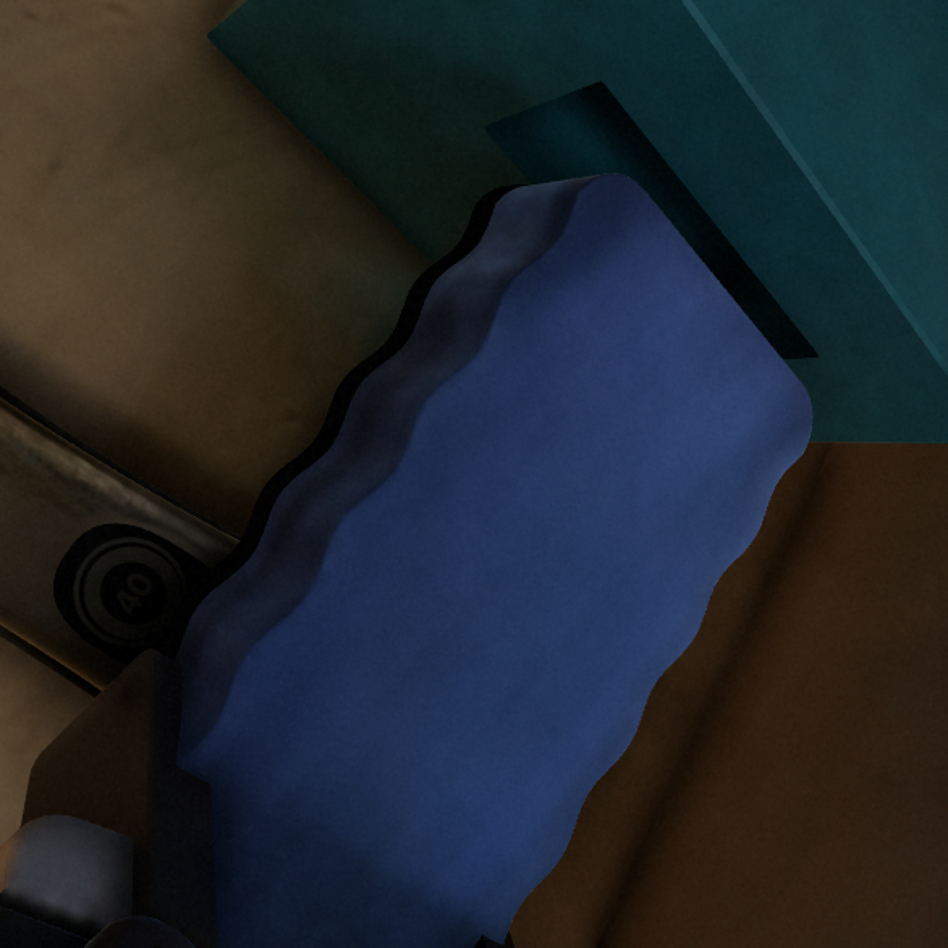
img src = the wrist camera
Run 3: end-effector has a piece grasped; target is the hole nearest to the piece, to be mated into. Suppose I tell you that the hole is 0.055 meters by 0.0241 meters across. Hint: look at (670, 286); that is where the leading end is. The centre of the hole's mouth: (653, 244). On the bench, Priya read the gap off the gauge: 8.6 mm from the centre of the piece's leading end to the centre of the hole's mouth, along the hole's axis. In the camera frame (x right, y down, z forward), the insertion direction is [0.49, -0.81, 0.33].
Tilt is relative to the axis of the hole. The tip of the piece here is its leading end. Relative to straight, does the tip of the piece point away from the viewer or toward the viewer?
toward

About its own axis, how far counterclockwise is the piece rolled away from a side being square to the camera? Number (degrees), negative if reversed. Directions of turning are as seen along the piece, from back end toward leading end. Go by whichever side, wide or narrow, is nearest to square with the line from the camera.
-35

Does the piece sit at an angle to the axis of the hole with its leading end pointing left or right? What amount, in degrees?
5° right

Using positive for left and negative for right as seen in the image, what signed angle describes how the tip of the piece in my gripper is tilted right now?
-5°

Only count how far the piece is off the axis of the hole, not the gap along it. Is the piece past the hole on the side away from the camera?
No

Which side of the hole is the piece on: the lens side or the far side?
the lens side

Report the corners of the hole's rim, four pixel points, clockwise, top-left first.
(481, 127), (599, 78), (820, 357), (693, 365)

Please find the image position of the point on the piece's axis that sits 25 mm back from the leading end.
(572, 433)

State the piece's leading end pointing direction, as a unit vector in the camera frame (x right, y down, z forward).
[0.56, -0.80, 0.20]

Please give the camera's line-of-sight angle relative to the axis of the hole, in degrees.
56

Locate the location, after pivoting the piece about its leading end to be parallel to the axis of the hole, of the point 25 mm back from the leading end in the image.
(590, 434)

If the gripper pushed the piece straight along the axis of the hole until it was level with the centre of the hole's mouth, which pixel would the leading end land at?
(695, 240)
